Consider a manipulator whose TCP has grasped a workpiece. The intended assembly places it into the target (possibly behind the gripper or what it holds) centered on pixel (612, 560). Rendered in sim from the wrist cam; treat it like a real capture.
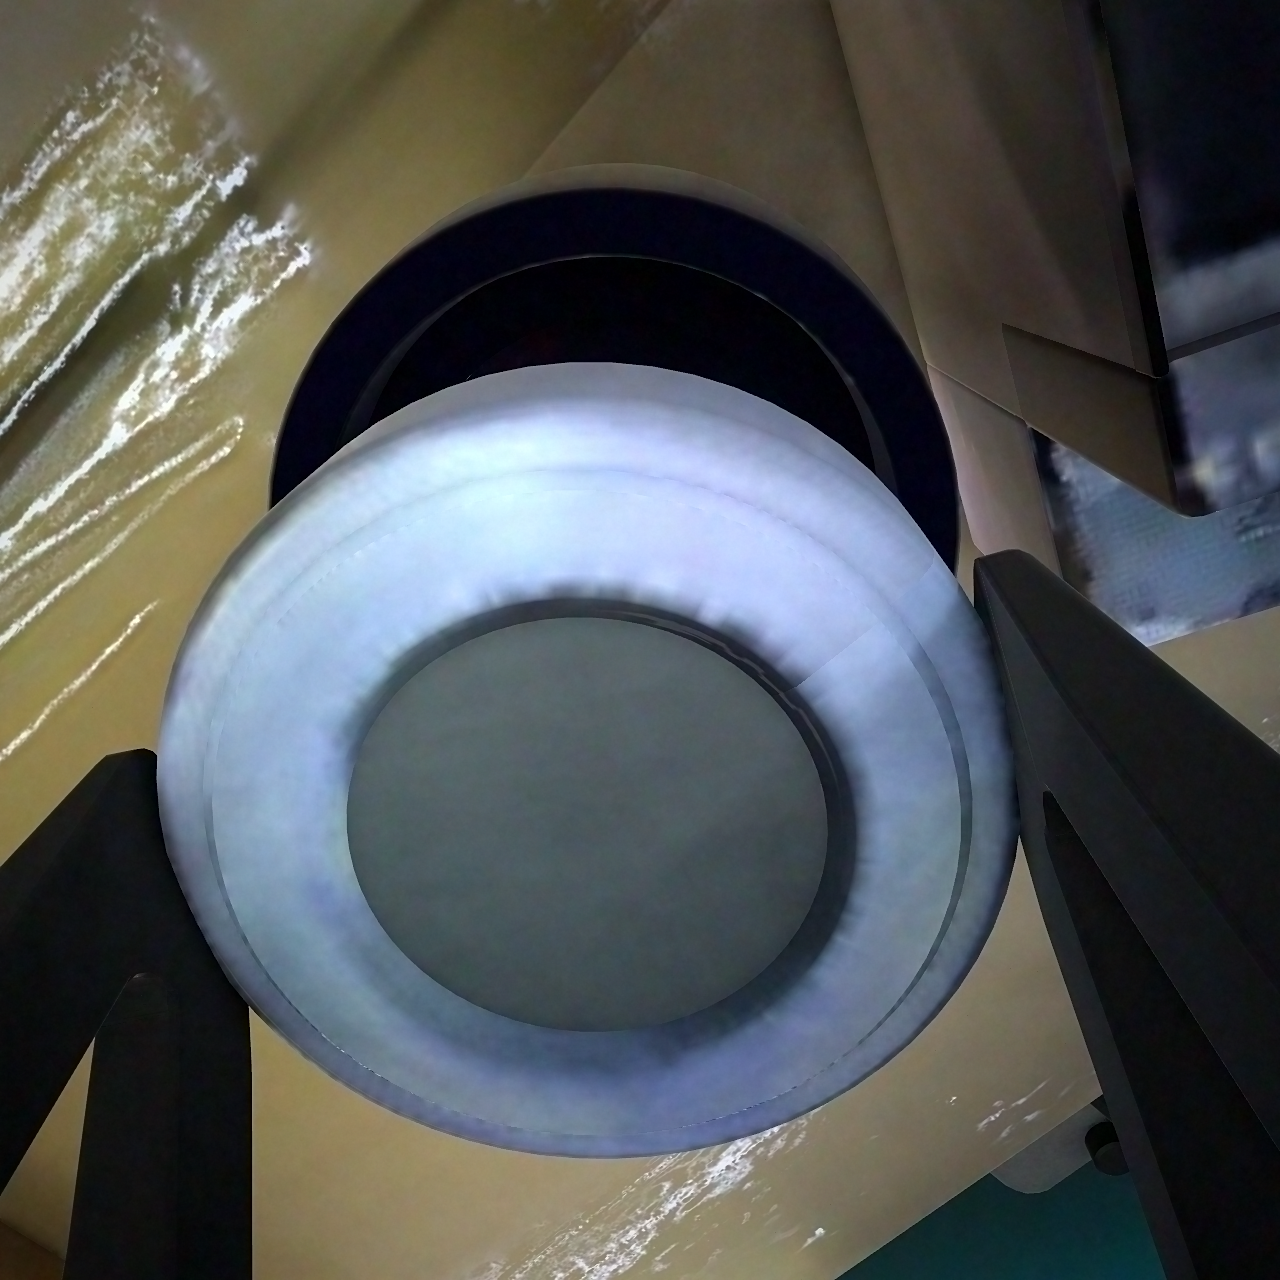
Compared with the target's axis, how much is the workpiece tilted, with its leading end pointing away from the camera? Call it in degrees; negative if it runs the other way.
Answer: -1.3
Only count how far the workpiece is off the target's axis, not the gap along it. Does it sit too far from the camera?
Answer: Yes.
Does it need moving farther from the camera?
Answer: No.
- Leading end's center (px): (598,743)
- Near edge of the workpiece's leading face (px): (637,364)
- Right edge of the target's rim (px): (899,590)
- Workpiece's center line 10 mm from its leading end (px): (590,808)
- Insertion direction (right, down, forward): [0.01, -0.36, 0.93]
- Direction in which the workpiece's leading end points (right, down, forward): [0.02, -0.38, 0.92]
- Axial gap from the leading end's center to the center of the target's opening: 35 mm
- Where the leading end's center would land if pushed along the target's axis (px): (612,600)
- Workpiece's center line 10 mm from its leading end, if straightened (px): (592,805)
